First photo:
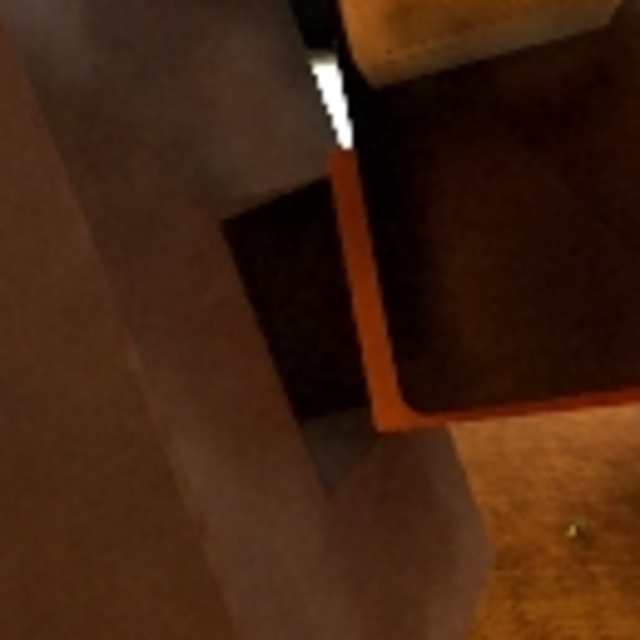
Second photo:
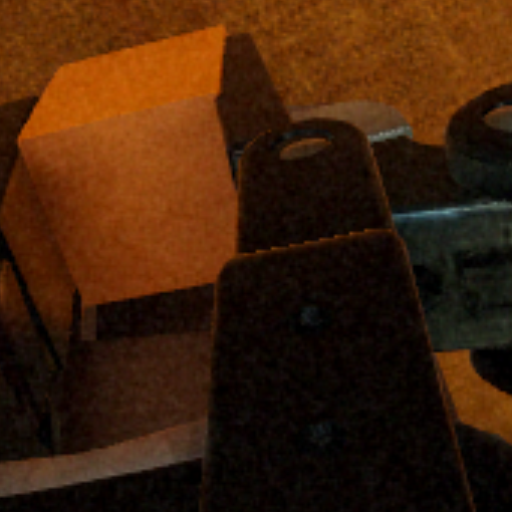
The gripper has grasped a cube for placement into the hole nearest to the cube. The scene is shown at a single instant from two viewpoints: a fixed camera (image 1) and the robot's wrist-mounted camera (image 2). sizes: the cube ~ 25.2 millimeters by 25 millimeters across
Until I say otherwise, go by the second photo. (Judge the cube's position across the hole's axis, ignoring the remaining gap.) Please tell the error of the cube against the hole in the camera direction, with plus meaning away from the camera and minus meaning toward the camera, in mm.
-2 mm
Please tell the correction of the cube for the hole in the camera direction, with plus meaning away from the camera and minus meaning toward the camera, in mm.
+2 mm
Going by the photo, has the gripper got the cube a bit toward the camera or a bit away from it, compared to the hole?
A bit toward the camera, 2 mm.
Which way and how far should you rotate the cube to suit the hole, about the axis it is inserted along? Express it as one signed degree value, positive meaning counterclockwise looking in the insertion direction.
+6.3°
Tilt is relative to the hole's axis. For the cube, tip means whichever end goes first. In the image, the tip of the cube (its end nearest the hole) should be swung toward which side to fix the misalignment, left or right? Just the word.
left
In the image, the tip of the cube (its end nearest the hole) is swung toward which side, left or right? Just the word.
right
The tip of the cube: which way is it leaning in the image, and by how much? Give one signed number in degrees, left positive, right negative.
-12.3°
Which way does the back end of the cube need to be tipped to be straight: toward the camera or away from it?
The back end needs to be tipped toward the camera.
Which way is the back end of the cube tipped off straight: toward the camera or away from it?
The back end is tipped away from the camera.
